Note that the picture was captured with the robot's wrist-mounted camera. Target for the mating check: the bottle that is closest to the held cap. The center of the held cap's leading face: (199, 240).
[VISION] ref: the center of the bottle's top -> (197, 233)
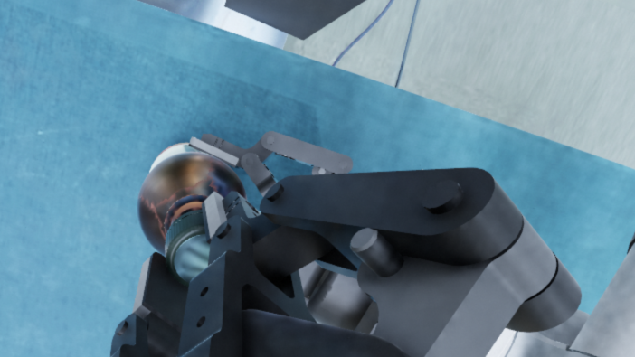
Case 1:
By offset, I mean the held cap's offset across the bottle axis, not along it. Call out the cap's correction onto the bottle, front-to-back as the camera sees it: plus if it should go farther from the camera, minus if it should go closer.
+2.8 mm
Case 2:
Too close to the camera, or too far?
Too close.
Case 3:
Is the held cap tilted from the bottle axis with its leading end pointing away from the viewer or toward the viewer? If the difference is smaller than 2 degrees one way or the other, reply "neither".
toward
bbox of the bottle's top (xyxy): [171, 207, 224, 259]
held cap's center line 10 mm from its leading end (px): (202, 252)
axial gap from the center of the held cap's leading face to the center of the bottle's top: 19.9 mm
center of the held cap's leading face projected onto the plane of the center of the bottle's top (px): (197, 228)
